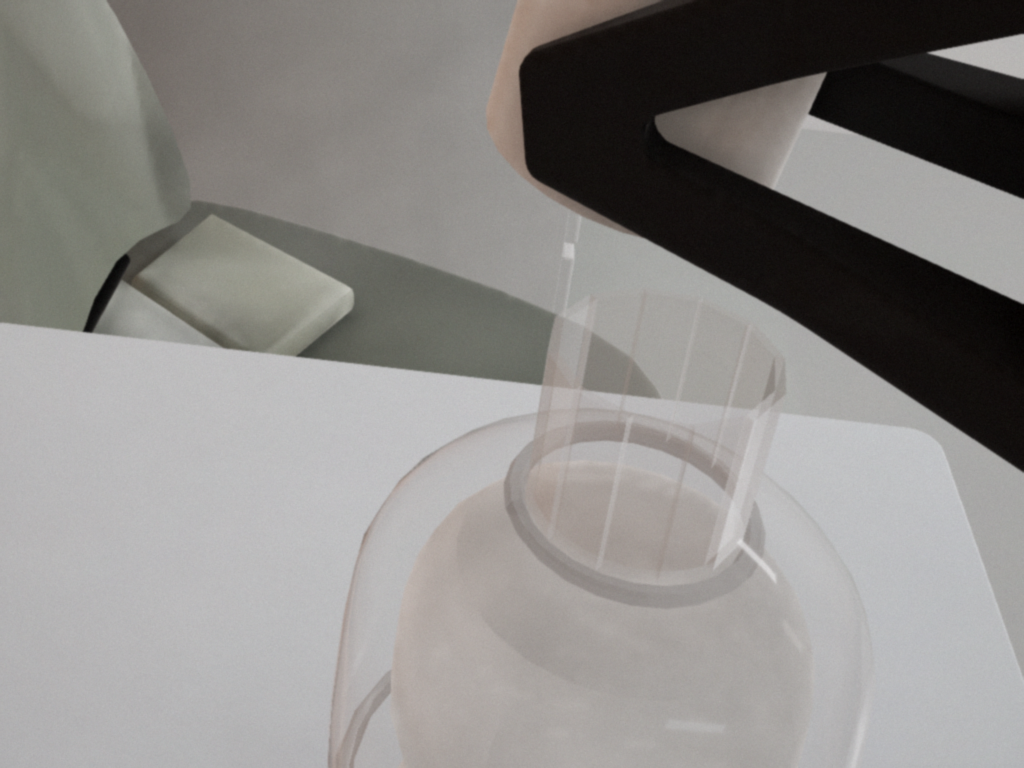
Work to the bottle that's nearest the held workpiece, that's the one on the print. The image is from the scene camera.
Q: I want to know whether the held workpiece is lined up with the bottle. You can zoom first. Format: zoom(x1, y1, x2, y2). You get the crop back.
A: zoom(320, 0, 920, 600)
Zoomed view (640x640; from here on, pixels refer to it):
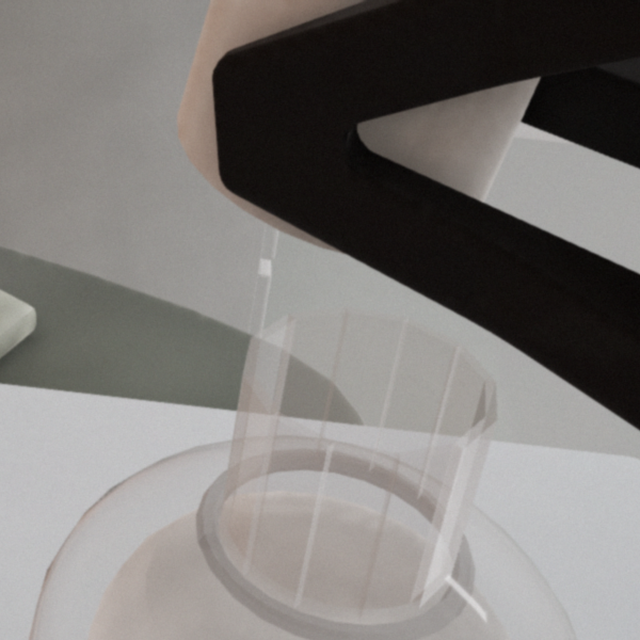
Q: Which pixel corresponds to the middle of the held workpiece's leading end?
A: (325, 165)
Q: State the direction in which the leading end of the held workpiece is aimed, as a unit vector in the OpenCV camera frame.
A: [-0.28, 0.74, 0.62]
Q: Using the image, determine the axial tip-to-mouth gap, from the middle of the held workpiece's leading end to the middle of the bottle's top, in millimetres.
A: 24 mm
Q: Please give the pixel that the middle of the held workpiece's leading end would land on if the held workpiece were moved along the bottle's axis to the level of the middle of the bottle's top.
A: (295, 332)
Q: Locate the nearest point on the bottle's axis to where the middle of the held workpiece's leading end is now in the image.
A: (409, 208)
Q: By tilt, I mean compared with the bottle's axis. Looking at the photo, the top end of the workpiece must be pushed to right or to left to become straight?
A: left
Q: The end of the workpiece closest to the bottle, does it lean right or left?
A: It leans left.
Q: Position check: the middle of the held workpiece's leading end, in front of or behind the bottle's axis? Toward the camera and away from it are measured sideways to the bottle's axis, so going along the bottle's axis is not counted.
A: behind
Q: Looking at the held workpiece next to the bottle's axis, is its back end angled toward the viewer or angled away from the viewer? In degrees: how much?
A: toward, 1 degree
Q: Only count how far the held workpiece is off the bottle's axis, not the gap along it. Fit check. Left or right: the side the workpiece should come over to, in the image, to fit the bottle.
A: Right
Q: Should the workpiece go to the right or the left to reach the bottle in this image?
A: The right
